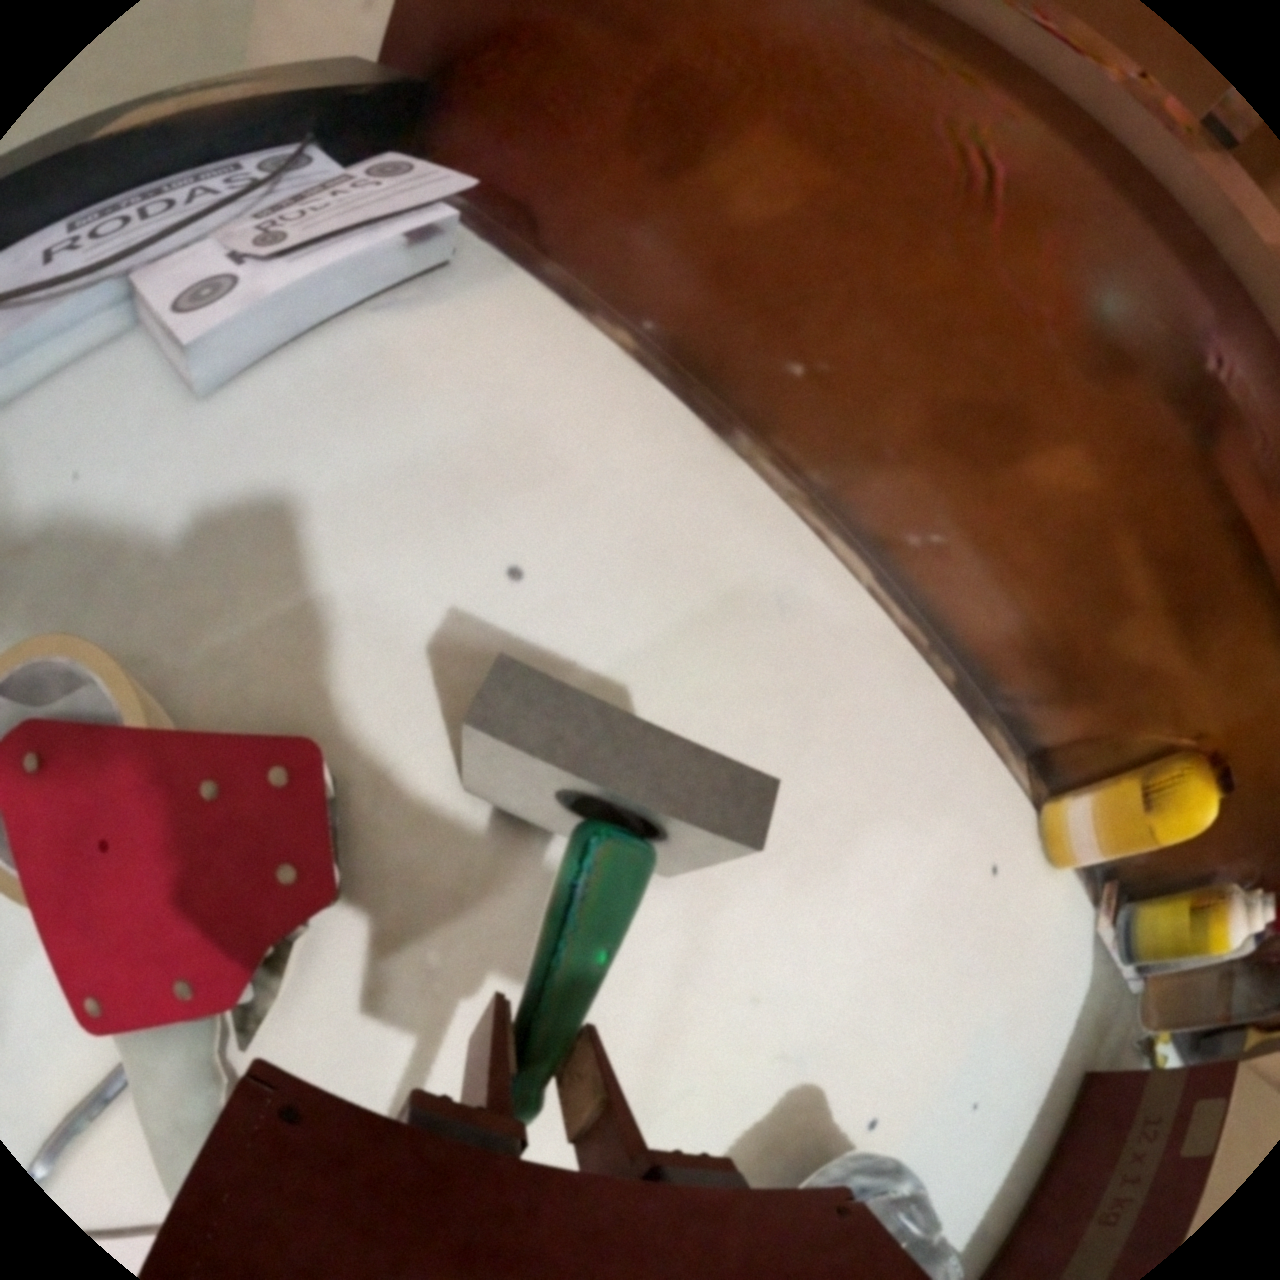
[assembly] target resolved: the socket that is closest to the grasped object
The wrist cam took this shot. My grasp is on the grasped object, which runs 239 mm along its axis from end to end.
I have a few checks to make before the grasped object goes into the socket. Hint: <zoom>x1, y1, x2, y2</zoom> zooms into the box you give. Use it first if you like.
<zoom>370, 700, 850, 1180</zoom>
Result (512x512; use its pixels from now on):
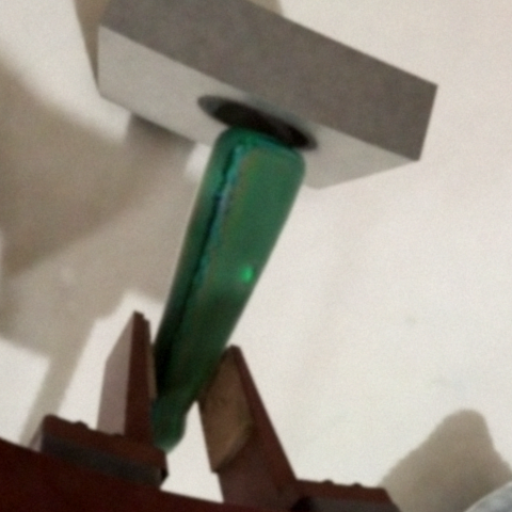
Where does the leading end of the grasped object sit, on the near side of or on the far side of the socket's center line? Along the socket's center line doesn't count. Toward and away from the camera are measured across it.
far side
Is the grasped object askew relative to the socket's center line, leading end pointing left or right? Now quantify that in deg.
0.2° left
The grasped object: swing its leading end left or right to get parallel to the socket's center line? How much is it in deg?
0.2° right
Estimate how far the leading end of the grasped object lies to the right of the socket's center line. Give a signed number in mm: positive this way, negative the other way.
4.5
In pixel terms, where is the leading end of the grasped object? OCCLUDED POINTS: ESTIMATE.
(265, 143)
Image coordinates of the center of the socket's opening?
(257, 125)
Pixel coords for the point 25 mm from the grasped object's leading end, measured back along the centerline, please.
(239, 214)
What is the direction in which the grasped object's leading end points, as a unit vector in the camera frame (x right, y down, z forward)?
[0.32, -0.78, 0.54]
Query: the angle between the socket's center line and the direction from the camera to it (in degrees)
74.8
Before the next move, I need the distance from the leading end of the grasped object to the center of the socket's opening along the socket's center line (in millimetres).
2.6
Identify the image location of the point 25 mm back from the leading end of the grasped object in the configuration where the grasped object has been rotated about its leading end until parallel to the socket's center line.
(239, 214)
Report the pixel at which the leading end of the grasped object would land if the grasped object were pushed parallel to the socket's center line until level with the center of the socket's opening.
(268, 135)
